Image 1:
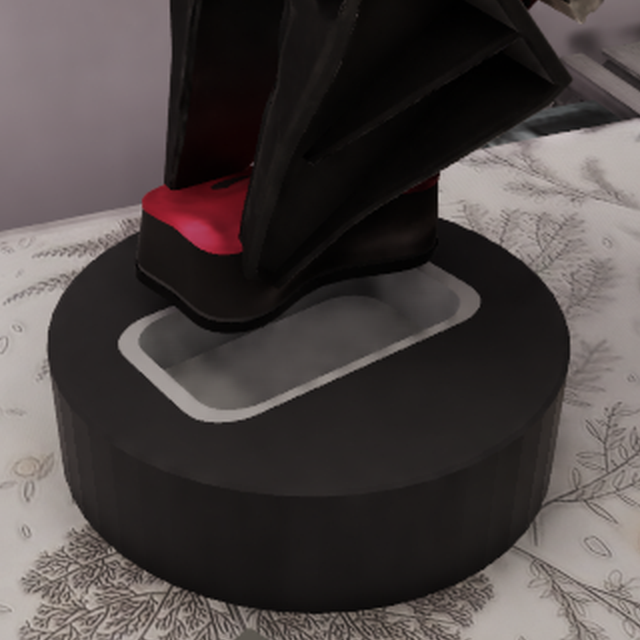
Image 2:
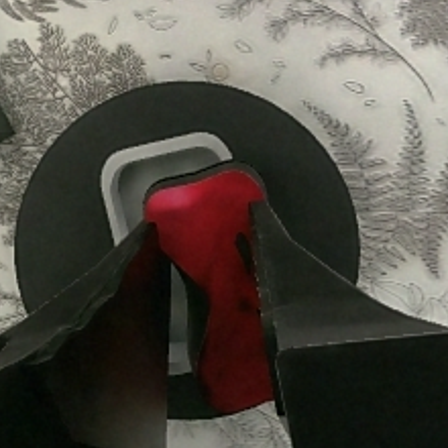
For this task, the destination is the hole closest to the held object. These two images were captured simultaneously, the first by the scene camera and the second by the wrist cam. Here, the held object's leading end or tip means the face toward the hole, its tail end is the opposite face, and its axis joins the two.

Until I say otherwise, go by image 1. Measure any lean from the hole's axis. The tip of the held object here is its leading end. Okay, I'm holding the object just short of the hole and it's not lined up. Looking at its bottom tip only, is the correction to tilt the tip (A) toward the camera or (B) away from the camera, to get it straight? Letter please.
B
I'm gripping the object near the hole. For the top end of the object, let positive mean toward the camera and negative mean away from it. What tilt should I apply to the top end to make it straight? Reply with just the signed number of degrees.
2
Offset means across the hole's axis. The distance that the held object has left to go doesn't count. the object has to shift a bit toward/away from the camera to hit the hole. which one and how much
toward, 14 mm
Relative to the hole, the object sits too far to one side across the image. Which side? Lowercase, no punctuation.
left
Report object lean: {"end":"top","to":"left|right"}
{"end":"top","to":"right"}
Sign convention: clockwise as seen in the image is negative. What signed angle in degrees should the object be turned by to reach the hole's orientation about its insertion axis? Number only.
-3
